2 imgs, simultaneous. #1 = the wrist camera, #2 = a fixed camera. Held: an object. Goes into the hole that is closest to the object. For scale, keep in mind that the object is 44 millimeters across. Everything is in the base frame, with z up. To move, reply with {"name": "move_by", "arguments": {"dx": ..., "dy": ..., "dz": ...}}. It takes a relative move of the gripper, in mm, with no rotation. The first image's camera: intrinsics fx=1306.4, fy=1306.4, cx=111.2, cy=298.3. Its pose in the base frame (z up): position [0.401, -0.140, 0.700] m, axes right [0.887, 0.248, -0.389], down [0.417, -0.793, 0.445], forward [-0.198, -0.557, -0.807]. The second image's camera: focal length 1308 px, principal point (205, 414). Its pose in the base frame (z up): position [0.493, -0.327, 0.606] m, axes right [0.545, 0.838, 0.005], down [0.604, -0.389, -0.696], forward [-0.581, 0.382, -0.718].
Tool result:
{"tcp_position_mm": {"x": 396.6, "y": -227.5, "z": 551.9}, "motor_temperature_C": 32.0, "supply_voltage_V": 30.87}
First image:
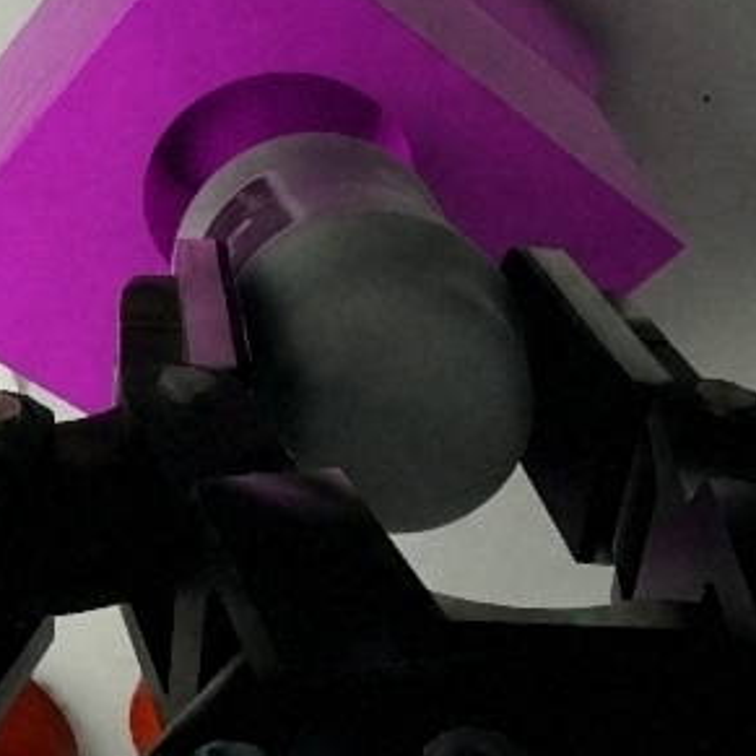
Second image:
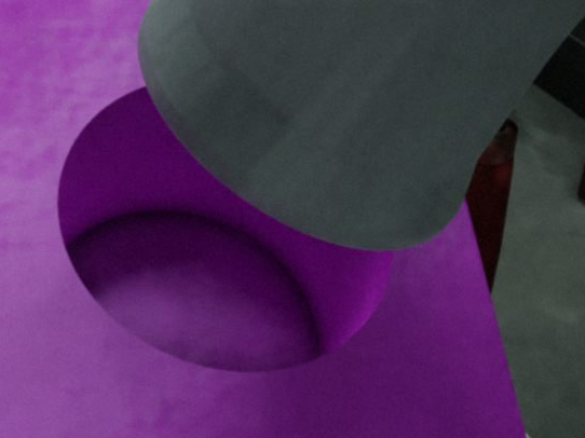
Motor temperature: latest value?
32.0 C
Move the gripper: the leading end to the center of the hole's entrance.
{"name": "move_by", "arguments": {"dx": -11.8, "dy": -1.8, "dz": -22.0}}
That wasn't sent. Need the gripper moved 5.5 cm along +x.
{"name": "move_by", "arguments": {"dx": 55.0, "dy": 0.0, "dz": 0.0}}
